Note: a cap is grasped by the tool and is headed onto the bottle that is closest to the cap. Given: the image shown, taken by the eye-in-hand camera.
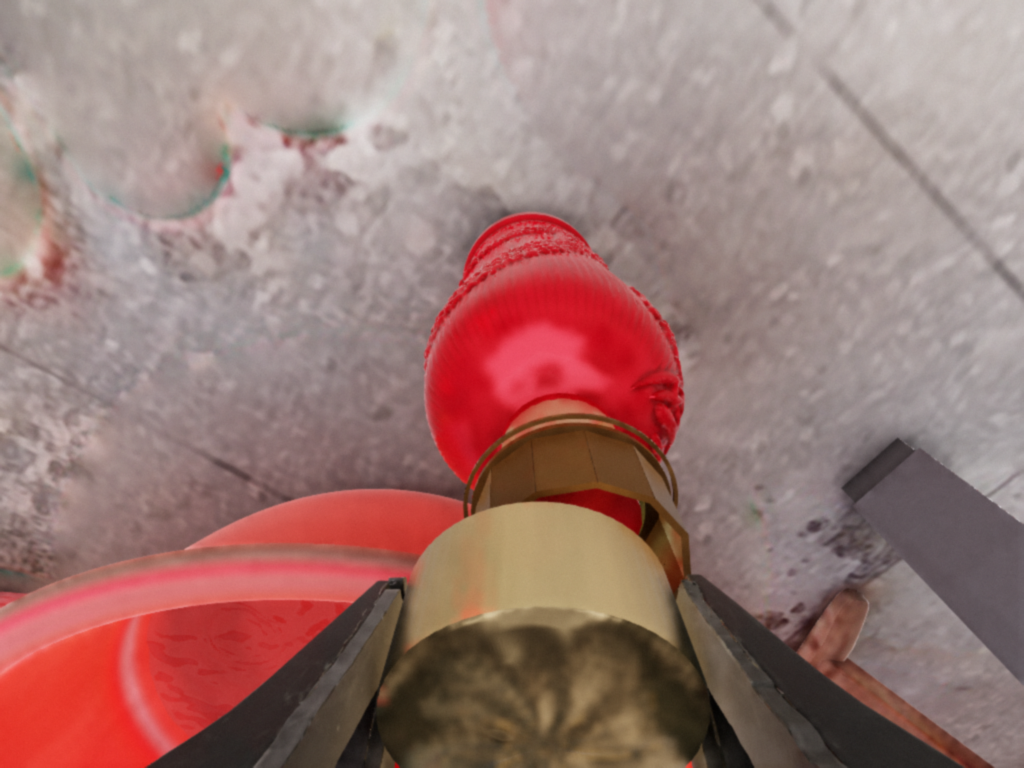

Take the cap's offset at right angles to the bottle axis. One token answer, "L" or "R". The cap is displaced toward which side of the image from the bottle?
L
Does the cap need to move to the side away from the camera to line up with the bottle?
No
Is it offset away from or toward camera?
Away
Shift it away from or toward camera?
Toward
